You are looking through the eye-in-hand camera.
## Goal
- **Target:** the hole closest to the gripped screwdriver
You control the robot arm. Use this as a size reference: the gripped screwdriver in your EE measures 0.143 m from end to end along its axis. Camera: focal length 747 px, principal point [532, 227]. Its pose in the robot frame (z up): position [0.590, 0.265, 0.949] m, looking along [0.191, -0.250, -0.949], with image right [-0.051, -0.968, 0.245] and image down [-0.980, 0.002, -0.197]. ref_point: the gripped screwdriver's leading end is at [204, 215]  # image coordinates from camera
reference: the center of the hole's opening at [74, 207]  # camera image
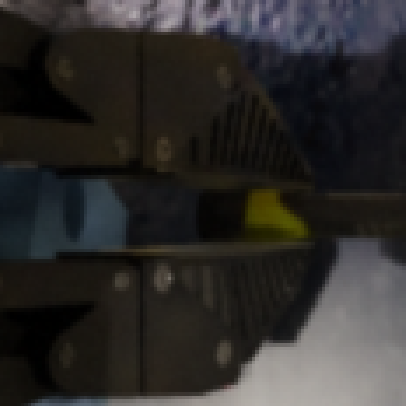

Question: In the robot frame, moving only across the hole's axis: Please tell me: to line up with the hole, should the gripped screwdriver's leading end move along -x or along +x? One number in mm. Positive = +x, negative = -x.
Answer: 2.5
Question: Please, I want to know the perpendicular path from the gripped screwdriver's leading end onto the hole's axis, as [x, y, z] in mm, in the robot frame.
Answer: [2.5, 0.0, -3.1]
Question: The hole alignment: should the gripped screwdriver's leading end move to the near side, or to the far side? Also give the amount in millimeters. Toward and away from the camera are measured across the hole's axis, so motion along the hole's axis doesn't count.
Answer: Hard to tell from this view: somewhere between 6.0 mm to the near side and 5.0 mm to the far side. A closer look or another angle would help.
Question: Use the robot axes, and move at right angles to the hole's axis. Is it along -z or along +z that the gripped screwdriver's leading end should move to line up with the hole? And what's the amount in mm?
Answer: Unclear from this view: probably between 11.0 mm -z and 1.0 mm -z. A closer look or another angle would help.
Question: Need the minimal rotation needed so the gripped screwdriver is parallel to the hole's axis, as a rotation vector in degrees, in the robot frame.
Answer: [6, 0, 1]
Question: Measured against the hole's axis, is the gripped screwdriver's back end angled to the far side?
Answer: no
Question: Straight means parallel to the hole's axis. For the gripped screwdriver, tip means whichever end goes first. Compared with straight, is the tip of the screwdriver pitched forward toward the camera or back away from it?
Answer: The tip is pitched back away from the camera.
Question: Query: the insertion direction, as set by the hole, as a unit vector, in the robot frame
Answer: [0.01, 1.00, 0.00]
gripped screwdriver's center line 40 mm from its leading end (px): [356, 217]
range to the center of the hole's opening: 23.0 cm
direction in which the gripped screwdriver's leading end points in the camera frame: [-0.99, -0.01, -0.14]
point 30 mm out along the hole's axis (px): [198, 209]
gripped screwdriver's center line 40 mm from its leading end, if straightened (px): [357, 216]
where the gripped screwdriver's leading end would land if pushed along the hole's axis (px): [70, 214]
